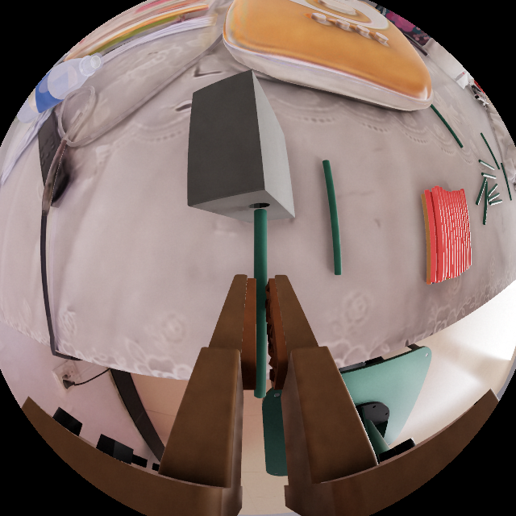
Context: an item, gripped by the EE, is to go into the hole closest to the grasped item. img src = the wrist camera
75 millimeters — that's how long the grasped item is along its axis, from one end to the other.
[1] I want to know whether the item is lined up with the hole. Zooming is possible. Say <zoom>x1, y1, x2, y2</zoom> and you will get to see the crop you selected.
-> <zoom>190, 170, 310, 290</zoom>
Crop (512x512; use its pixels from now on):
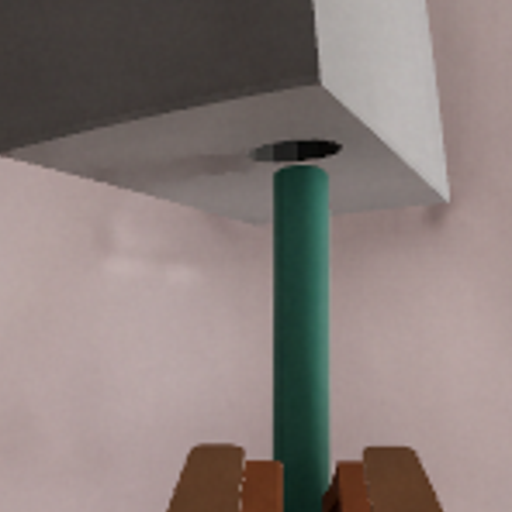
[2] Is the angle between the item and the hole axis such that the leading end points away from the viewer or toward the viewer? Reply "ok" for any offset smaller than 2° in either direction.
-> away
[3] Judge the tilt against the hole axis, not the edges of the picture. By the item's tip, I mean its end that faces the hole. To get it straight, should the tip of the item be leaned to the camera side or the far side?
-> Lean it 6.9° to the camera side.
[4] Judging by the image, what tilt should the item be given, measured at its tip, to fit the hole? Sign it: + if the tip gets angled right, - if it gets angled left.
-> -4.5°
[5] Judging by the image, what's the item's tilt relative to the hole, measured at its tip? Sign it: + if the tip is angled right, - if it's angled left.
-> 4.5°
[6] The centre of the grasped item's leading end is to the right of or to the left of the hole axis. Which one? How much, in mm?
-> 0 mm
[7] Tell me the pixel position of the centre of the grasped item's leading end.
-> (300, 172)
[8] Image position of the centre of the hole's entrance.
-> (294, 151)
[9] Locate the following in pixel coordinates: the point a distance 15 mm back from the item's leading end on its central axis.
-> (300, 338)
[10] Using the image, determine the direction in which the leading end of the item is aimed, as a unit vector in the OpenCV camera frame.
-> [0.00, -1.00, 0.08]
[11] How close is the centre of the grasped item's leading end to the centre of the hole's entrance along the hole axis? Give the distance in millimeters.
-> 2 mm
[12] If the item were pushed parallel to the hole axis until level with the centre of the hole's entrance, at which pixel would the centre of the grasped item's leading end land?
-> (299, 151)
